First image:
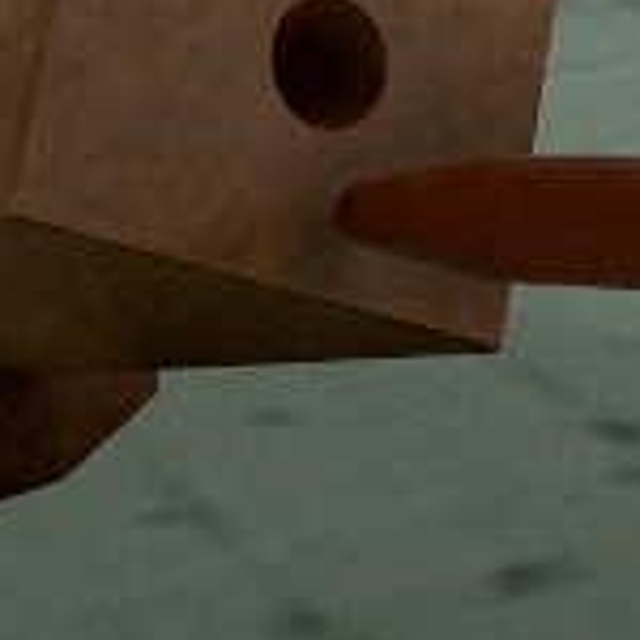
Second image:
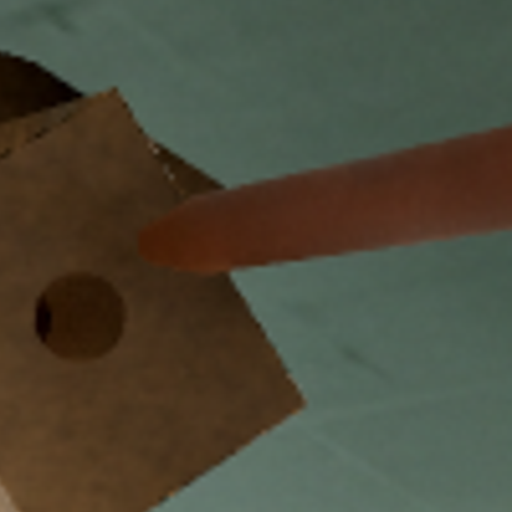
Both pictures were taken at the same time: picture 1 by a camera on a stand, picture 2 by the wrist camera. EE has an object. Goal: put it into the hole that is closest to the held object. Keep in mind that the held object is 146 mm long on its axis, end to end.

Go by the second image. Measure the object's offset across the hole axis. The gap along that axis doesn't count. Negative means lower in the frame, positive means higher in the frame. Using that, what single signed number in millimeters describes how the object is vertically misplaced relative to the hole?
+6.3 mm

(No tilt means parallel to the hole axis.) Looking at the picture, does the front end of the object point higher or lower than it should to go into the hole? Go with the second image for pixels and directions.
lower

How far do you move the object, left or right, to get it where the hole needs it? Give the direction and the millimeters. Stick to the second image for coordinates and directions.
5.7 mm left

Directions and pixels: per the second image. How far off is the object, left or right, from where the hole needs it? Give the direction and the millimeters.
5.7 mm right

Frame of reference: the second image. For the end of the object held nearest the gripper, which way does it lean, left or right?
right

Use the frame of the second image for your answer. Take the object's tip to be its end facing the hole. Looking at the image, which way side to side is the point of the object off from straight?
Left

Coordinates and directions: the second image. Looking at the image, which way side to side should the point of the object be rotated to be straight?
Right
